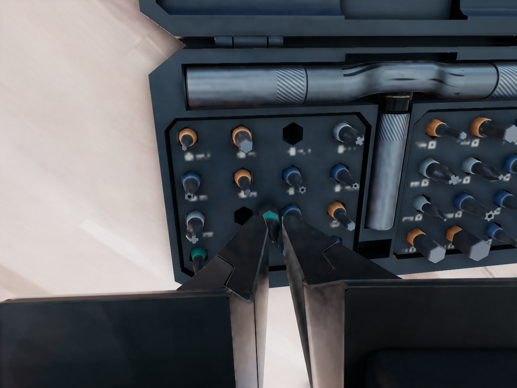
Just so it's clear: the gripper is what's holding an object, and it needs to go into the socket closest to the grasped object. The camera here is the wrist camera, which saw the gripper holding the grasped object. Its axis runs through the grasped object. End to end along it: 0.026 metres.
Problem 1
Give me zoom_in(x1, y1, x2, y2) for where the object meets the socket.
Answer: zoom_in(200, 160, 320, 280)
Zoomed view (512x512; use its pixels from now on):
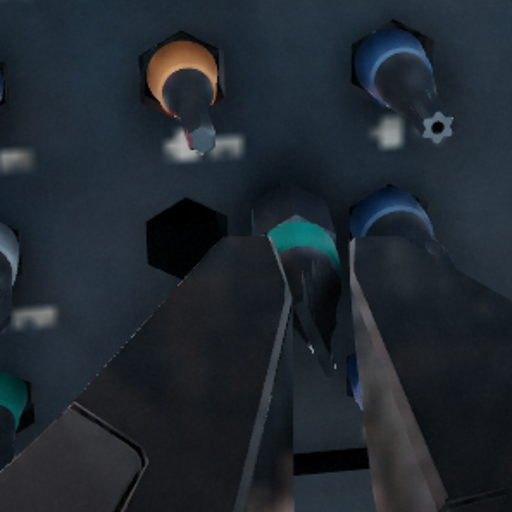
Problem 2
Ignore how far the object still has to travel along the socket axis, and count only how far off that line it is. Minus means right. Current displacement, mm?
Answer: -8.9 mm
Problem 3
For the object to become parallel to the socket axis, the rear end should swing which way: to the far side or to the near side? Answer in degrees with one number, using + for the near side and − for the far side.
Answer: -7.0
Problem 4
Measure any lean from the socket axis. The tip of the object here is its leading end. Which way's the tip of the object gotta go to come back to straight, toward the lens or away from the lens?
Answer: Toward
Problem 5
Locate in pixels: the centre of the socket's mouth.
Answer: (187,240)
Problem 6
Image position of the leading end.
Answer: (288,219)
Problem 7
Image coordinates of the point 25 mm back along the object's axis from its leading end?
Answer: (314,336)
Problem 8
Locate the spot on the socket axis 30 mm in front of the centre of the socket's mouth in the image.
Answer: (231,429)
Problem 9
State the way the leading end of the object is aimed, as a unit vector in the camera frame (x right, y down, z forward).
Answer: [-0.05, -0.27, 0.96]
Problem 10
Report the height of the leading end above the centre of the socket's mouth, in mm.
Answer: 1.6 mm
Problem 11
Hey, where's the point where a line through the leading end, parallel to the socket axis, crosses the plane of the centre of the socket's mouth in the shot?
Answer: (285,212)
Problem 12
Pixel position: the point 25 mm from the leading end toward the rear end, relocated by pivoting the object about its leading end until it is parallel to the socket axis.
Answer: (346,367)
